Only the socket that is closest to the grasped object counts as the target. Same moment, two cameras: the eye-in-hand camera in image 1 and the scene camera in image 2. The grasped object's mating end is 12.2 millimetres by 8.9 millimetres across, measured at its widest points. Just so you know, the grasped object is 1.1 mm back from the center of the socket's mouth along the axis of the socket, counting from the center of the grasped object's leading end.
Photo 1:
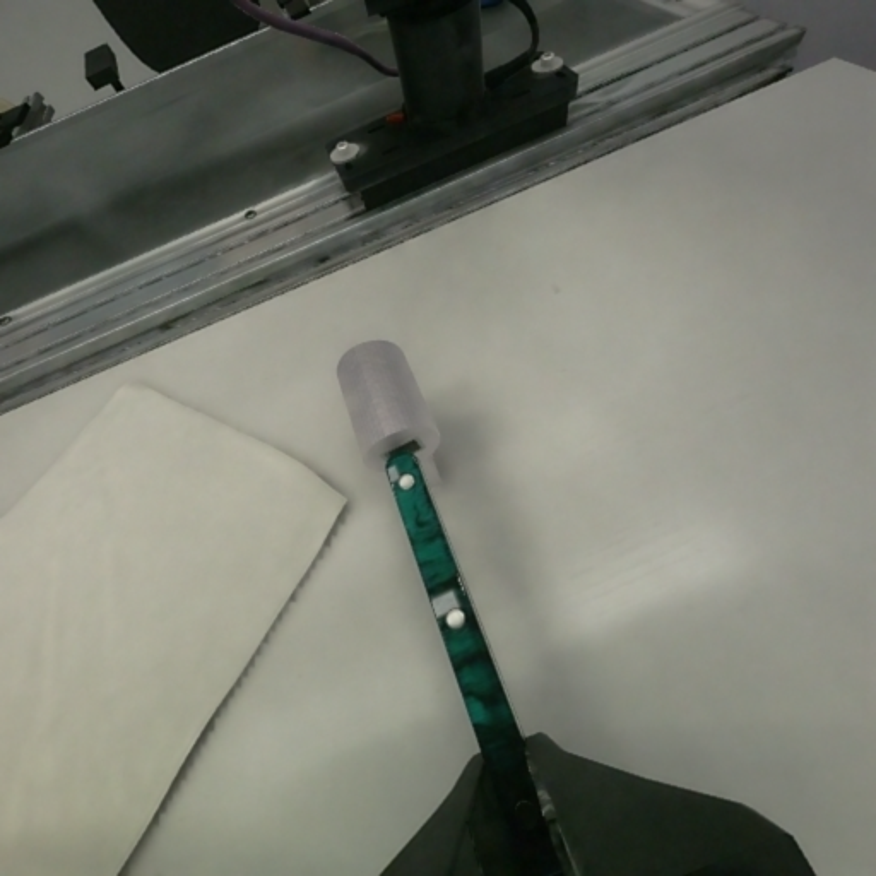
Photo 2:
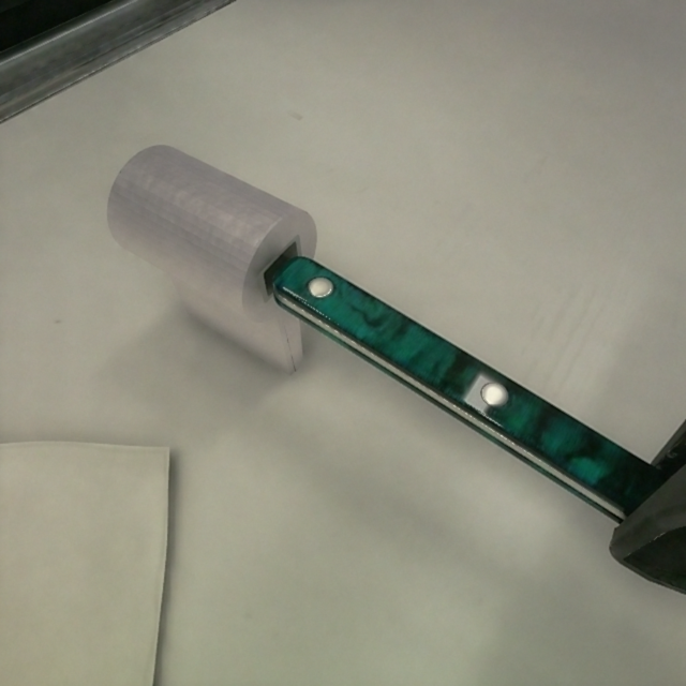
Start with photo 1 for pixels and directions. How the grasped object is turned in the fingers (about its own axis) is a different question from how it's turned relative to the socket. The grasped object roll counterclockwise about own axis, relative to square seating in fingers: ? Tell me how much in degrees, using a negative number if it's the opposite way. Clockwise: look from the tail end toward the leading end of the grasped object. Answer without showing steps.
5
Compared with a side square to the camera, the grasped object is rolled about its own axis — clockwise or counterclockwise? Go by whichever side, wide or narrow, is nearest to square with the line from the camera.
counterclockwise
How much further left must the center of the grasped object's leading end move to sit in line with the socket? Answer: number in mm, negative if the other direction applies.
-1.8
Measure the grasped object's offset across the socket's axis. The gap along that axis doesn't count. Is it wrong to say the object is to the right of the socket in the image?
Yes
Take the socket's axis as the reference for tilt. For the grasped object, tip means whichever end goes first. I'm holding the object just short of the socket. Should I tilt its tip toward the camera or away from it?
Away from the camera.
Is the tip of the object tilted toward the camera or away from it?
toward
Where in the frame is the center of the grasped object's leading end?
[399, 455]
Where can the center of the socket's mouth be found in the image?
[403, 451]
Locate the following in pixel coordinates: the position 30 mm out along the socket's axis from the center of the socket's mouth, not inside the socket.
[430, 524]
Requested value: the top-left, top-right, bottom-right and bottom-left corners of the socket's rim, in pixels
[382, 454], [414, 438], [422, 448], [392, 463]
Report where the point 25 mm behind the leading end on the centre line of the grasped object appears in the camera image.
[422, 517]
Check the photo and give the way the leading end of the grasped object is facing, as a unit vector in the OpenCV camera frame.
[-0.36, -0.85, 0.39]
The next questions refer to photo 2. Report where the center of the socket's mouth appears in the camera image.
[281, 268]
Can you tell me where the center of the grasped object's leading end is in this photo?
[280, 274]
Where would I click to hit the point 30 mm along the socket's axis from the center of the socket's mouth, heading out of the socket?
[384, 323]
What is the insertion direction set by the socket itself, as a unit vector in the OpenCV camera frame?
[-0.83, -0.46, 0.32]
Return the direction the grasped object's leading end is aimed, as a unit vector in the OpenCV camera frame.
[-0.81, -0.52, 0.26]
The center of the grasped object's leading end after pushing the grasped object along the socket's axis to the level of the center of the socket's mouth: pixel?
[277, 272]
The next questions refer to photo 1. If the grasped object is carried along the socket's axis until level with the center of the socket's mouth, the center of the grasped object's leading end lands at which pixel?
[398, 452]
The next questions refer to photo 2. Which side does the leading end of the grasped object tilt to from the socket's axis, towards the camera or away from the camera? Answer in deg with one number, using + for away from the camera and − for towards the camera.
-4
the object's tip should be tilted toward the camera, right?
no
